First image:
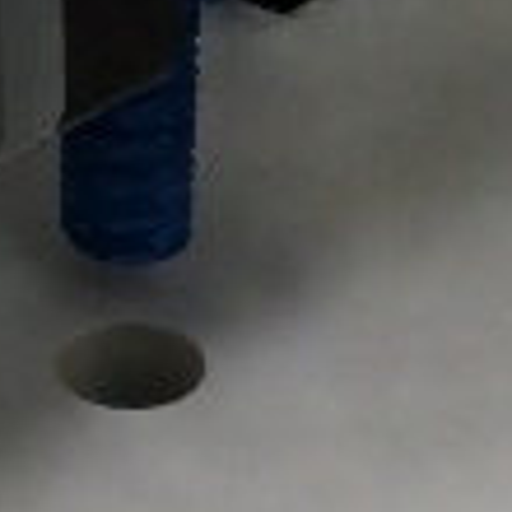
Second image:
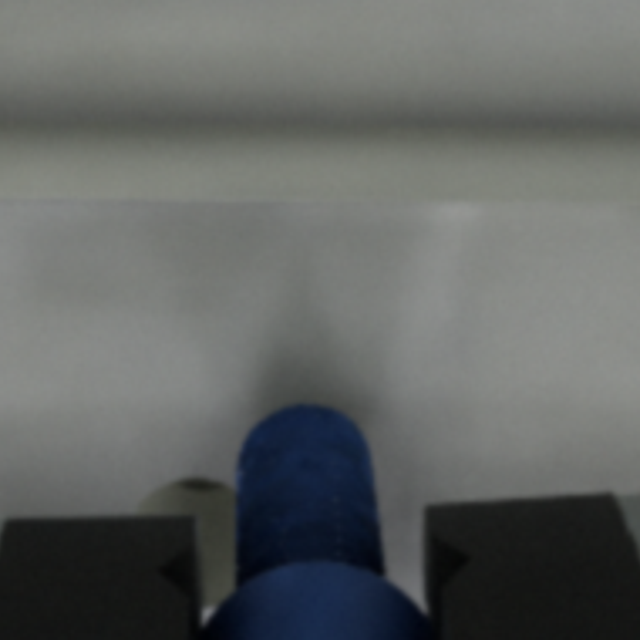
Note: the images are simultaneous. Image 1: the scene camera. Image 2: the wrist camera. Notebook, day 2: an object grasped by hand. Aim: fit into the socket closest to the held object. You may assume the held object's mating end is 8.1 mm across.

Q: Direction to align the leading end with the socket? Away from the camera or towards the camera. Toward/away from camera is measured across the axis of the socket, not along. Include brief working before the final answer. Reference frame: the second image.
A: The second image: leading end at [304, 461], socket at [195, 545]
The first image: leading end at [125, 229], socket at [129, 363]
Let g be the gap along the axis, d the offset away from the second image's camera, and s the offset to the right in the second image
s ≈ 6.7 mm
In the second image it looks -5.0 mm out along the axis: 0.55 g + 0.84 d - 0.04 s = -5.0
In the first image it looks 8.2 mm out along the axis: 0.82 g - 0.42 d + 0.4 s = 8.2
Solving: g = 2.9 mm, d = -7.5 mm
=> Away

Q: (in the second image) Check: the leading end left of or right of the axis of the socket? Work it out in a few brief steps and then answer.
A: Leading end at [304, 461], socket at [195, 545]
Gap along the axis ≈ 2.9 mm
Pushed straight in, it lands at [303, 436]
Its miss has a component of 105.0 px right
Scale that way ≈ 15.76 px/mm
Offset = 105.0 / 15.76 = 6.7 mm
=> Right
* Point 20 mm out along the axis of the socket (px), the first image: [137, 73]
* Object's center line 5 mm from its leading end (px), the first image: [127, 160]
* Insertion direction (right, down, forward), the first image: [-0.07, 0.78, 0.62]
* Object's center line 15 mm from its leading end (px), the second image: [312, 614]
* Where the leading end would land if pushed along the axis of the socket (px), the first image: [124, 269]

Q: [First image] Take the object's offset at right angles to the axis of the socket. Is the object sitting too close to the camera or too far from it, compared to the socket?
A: Too far
